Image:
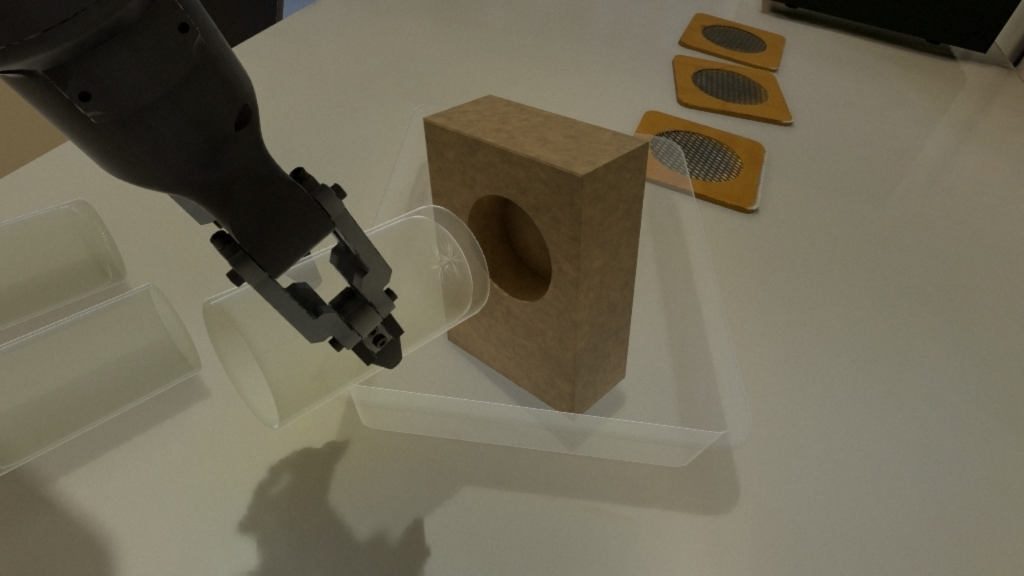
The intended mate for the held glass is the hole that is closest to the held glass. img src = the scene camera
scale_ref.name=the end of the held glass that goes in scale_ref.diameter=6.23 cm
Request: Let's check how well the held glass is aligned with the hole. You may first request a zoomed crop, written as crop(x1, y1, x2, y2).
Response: crop(120, 0, 660, 540)
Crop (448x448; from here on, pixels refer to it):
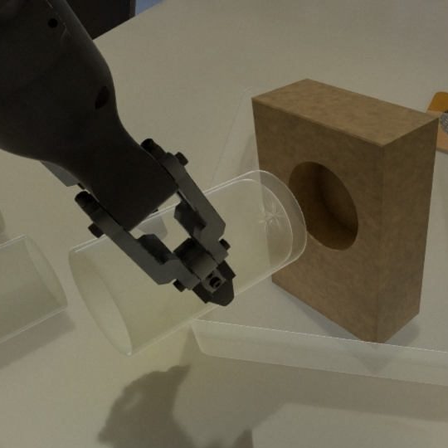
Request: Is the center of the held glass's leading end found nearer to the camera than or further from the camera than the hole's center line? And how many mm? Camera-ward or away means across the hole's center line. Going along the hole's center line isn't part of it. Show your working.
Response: Leading end at (275, 214), hole at (321, 207)
Gap along the axis ≈ 36.5 mm
Pushed straight in, it lands at (316, 193)
Its miss has a component of 2.5 px nearer to the camera
Scale that way ≈ 0.88 px/mm
Offset = 2.5 / 0.88 = 2.8 mm
=> Nearer, 2.8 mm
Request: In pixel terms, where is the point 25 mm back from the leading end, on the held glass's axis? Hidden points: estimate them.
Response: (244, 230)
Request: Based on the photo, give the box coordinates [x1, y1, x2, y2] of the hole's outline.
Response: [288, 161, 358, 251]
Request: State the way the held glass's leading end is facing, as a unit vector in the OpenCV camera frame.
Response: [0.70, -0.41, 0.58]
